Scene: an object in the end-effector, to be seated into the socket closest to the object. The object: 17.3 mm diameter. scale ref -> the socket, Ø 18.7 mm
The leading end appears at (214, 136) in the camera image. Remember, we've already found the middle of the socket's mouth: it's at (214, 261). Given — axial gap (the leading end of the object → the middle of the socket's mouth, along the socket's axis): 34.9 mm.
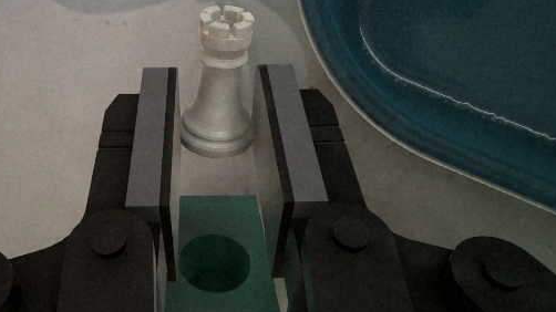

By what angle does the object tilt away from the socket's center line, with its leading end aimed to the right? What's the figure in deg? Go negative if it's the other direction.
-1
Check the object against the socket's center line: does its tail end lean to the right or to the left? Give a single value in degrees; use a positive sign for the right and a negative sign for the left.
1
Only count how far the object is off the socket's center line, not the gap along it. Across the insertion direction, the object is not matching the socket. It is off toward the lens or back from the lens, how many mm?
Back from the lens, 7.3 mm.
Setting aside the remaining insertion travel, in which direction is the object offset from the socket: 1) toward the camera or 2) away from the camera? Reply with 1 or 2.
2
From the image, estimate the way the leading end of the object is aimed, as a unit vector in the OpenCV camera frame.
[-0.06, 0.78, 0.63]
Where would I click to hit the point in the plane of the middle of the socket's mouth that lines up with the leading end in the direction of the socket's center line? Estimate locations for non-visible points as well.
(206, 239)
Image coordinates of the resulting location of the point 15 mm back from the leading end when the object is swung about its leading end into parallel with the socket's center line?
(219, 78)
